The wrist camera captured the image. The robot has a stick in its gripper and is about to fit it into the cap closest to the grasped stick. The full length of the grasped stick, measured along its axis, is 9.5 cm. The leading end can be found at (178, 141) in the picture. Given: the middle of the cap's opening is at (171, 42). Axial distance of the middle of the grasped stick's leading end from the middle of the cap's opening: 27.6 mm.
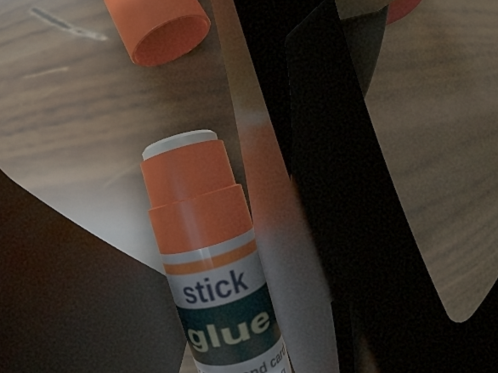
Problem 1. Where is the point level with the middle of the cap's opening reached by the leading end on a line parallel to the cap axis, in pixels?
(137, 58)

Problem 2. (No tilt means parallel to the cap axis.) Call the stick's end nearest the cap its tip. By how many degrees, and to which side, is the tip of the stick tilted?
10° to the right

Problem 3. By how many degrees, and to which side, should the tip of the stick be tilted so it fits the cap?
10° to the left

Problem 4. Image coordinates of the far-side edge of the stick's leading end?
(183, 146)

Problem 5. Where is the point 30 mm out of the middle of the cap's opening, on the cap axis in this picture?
(218, 131)

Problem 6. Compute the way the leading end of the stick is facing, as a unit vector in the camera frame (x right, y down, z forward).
[-0.27, -0.95, 0.16]

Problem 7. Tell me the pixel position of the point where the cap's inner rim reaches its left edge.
(136, 60)

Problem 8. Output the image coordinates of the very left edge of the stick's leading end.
(142, 152)

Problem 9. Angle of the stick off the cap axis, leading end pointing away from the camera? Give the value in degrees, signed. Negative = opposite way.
+1

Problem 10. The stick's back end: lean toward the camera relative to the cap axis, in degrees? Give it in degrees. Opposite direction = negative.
+1
